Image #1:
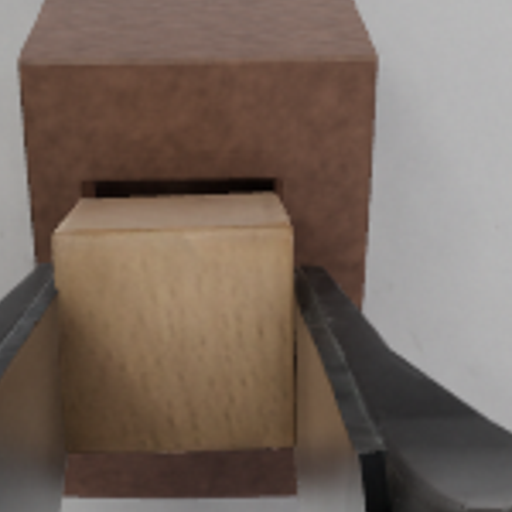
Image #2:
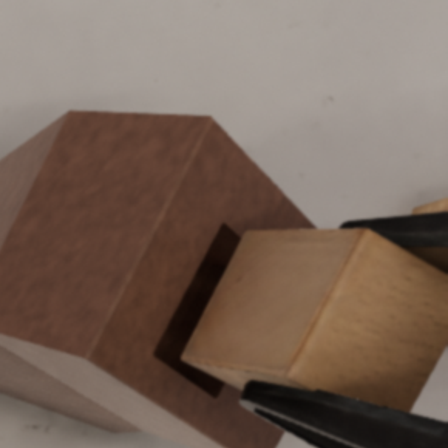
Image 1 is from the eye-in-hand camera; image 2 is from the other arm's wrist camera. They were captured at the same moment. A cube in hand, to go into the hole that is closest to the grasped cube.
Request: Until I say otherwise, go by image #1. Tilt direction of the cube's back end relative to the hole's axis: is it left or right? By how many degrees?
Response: Left, 1°

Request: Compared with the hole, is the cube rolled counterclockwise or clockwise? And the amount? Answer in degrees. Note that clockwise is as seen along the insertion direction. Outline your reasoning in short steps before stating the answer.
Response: Across its leading end, its midline runs from [83, 293] to [280, 287]
Matched to the hole, that would run from [83, 291] to [280, 289]
So it's rolled about 1° counterclockwise
Answer: Counterclockwise, 1°

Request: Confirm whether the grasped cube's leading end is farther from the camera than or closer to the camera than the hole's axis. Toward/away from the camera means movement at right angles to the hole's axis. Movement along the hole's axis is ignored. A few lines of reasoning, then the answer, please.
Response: Image #1: leading end at [181, 291], hole at [183, 265]
Image #2: leading end at [261, 321], hole at [219, 314]
Let g be the gap along the axis, d the offset away from image #1's camera, and s the offset to the right in image #1
s ≈ -0.1 mm
In image #1 it looks 4.0 mm out along the axis: 0.52 g + 0.85 d = 4.0
In image #2 it looks 8.4 mm out along the axis: 0.86 g + 0.49 d + 0.15 s = 8.4
Solving: g = 10.9 mm, d = -2.0 mm
Answer: Closer

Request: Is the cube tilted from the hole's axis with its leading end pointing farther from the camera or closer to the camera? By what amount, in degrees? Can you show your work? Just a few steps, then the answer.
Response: If it were straight, the cube would be seen about 33° from end-on
It's seen about 13° from end-on
Its back end leans 33 - 13 = 20° closer to the camera, so its leading end points farther from the camera
Answer: Farther, 20°
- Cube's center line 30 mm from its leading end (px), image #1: [176, 344]
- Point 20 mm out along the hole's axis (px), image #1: [181, 335]
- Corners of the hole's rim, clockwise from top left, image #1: [79, 180], [283, 177], [278, 342], [91, 344]
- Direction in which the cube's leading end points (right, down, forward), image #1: [0.02, -0.04, 1.00]
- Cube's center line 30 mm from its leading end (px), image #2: [383, 333]
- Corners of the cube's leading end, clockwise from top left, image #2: [244, 229], [345, 284], [278, 409], [177, 359]
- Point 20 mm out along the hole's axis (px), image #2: [307, 334]
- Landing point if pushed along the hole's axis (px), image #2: [215, 311]
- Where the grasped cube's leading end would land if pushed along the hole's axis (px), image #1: [182, 255]

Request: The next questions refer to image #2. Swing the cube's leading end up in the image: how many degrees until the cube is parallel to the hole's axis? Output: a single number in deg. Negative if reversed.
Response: 5

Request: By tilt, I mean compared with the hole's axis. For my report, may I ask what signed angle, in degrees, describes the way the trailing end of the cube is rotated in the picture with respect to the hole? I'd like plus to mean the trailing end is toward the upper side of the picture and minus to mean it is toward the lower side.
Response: +5°
